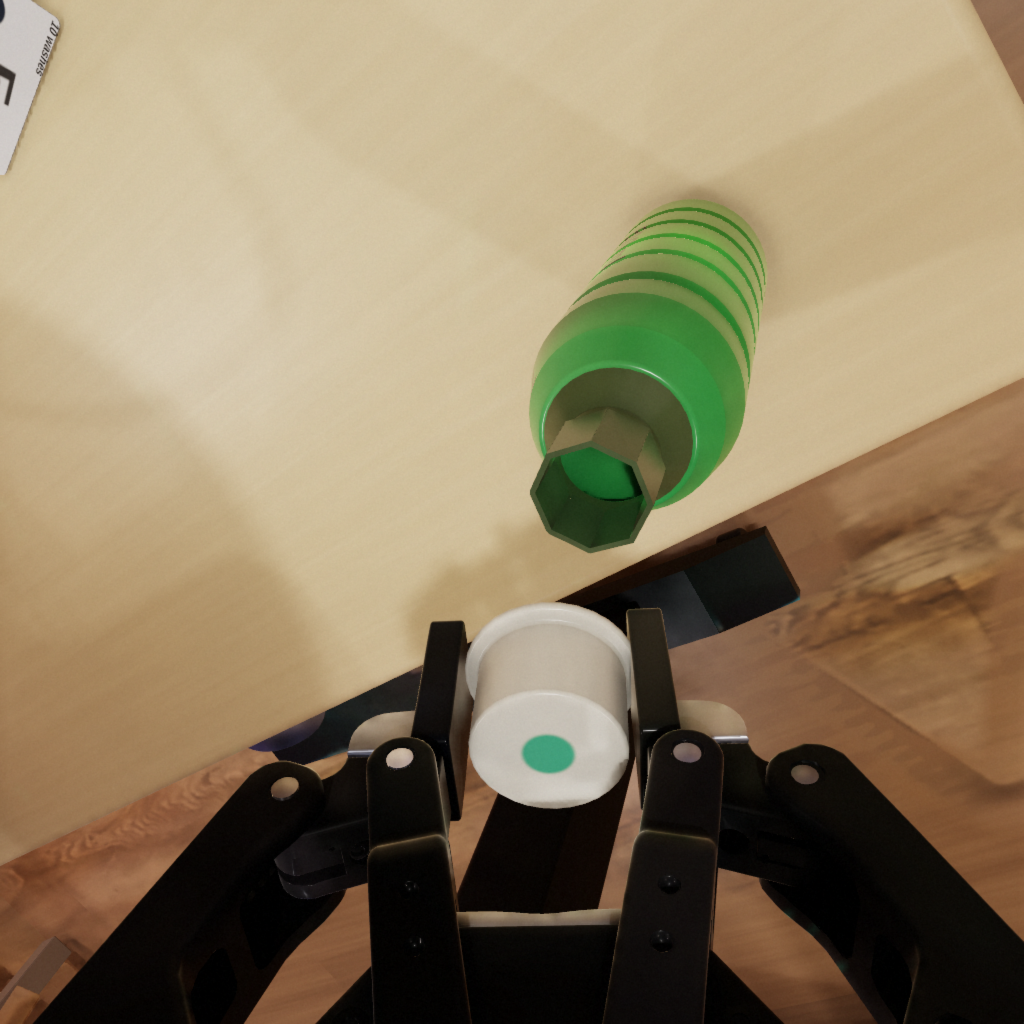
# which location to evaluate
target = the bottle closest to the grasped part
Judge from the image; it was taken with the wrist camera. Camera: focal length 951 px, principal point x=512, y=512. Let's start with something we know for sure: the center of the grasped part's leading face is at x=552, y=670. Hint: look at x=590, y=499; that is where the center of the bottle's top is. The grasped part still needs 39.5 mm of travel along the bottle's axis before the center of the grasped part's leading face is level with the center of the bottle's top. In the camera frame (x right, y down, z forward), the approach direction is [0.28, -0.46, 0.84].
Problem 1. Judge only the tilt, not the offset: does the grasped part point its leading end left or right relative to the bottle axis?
left

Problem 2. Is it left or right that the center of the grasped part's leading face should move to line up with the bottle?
left

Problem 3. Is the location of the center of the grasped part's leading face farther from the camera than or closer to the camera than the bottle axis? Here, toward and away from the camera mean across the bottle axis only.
farther

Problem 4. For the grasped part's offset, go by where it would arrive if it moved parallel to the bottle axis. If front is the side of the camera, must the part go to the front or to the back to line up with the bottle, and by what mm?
To the front, 18.6 mm.
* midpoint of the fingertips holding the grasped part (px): x=548, y=649
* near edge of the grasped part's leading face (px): x=581, y=604
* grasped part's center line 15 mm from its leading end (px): x=549, y=722
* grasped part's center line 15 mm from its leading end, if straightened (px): x=533, y=717
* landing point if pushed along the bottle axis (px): x=591, y=572
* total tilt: 12°
